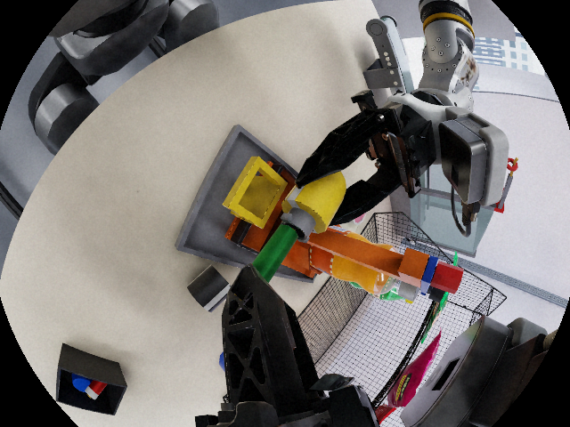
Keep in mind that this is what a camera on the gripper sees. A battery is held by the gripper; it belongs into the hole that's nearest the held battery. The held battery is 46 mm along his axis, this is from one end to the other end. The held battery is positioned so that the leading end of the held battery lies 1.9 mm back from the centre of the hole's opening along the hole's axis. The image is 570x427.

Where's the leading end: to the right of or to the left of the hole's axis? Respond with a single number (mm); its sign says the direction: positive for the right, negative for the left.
-2.6
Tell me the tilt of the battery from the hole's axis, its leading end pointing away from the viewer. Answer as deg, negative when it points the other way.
7.9
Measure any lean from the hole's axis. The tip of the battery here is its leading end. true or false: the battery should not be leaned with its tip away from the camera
true
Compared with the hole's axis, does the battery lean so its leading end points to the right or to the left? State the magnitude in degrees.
Left, 0.2 deg
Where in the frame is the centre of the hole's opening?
(293, 231)
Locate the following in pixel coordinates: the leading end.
(288, 231)
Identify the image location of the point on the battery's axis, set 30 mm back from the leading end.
(263, 268)
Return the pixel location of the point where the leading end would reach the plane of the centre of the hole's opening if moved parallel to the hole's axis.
(290, 229)
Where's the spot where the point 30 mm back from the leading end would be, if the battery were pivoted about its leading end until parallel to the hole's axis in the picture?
(262, 269)
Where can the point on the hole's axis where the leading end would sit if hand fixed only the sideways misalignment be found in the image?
(292, 233)
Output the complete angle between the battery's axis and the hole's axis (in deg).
7.9 deg
